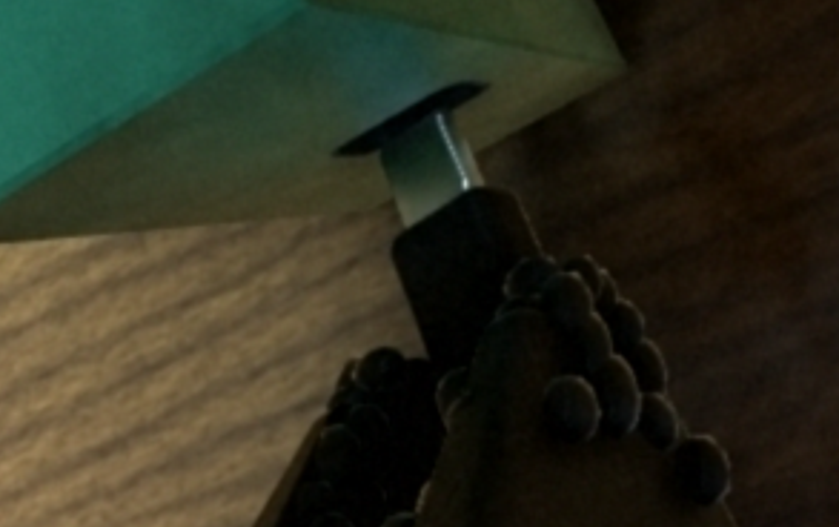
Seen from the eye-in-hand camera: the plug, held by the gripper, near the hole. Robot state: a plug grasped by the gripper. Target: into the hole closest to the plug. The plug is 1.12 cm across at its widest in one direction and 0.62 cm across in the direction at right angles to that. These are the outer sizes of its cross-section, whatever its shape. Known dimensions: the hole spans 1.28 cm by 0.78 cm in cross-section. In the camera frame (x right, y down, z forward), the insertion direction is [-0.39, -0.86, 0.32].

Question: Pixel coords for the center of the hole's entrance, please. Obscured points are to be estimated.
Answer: [411, 119]

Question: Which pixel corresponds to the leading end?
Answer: [412, 127]

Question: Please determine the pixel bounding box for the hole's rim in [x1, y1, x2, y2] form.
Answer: [327, 81, 492, 153]

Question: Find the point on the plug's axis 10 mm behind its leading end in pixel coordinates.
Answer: [457, 238]

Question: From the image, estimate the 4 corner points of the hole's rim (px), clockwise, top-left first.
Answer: [327, 153], [453, 81], [492, 86], [374, 153]

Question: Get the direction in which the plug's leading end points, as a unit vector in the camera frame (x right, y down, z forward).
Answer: [-0.37, -0.83, 0.42]

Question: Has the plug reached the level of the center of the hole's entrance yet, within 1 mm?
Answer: yes

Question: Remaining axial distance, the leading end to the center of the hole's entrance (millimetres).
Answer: 0.6 mm

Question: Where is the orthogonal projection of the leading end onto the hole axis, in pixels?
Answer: [413, 126]

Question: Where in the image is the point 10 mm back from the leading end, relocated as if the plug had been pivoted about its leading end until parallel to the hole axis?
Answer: [460, 239]

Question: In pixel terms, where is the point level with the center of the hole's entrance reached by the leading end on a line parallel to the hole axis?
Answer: [409, 121]

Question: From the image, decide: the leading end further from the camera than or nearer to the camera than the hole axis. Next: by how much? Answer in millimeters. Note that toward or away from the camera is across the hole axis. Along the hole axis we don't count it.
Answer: 0.3 mm further

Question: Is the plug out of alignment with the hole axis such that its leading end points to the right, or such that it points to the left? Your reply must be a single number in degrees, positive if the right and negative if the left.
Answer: 0.8

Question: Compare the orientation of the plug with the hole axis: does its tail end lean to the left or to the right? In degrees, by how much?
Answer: 0.8° left

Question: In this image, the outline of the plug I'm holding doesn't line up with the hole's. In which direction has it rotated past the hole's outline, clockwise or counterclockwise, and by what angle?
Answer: Counterclockwise, 10.5°.

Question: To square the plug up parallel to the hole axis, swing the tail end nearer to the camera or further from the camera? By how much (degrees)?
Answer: 5.8° further

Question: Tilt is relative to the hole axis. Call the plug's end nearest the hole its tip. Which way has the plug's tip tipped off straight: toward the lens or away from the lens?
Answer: Away from the lens, by 5.8°.

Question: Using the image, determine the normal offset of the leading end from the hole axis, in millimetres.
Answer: 0.3
